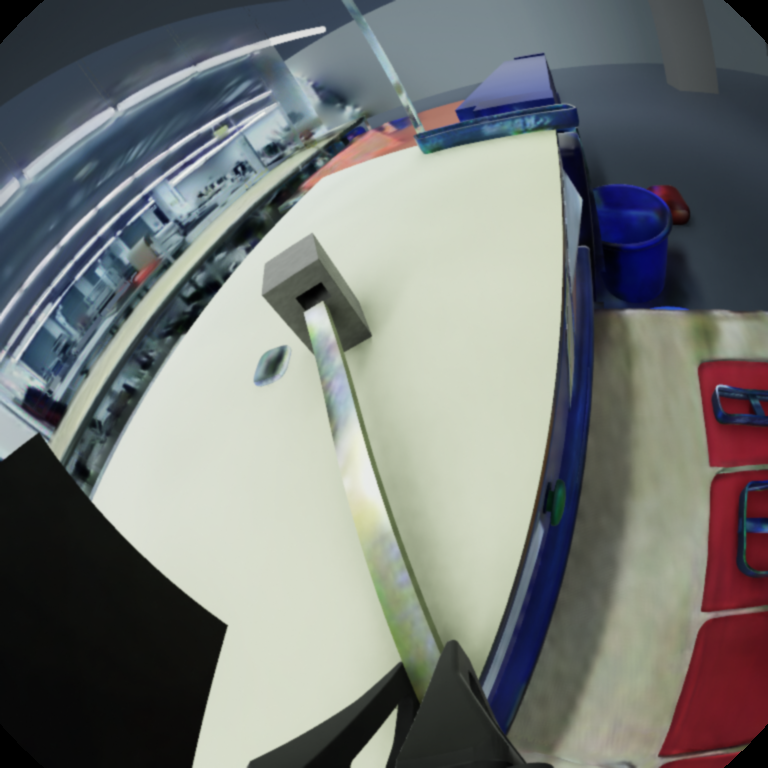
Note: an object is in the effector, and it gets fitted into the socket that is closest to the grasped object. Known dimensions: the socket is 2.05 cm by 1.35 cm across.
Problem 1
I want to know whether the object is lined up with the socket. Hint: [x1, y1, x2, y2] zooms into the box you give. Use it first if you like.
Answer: [250, 240, 350, 340]
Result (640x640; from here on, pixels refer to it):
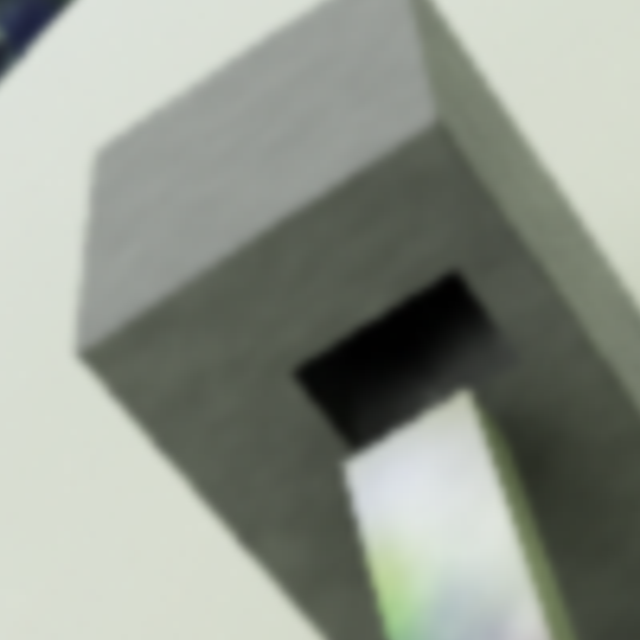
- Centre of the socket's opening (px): (406, 366)
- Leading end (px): (424, 450)
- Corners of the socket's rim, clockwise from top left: (289, 372), (455, 268), (522, 361), (360, 460)
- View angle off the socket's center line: 29°
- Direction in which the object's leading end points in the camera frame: [-0.31, -0.73, 0.60]
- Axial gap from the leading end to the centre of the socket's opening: 7.3 mm
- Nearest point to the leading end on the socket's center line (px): (412, 400)
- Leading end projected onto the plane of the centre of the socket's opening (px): (418, 415)

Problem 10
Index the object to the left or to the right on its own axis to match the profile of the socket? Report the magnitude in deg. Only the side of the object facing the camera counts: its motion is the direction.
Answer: Left, 2°

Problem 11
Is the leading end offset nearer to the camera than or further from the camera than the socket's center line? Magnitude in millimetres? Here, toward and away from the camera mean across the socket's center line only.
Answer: Further, 6.2 mm

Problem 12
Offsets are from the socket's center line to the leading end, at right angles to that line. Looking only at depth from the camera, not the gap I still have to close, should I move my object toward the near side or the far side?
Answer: Toward the near side.

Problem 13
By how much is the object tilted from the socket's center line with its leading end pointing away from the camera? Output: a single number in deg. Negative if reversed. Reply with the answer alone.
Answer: -7

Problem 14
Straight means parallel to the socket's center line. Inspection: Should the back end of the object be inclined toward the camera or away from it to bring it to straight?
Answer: The back end should be inclined 7° toward the camera.

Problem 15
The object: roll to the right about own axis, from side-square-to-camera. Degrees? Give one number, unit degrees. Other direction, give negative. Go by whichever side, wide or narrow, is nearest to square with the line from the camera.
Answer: -17
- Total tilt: 8°
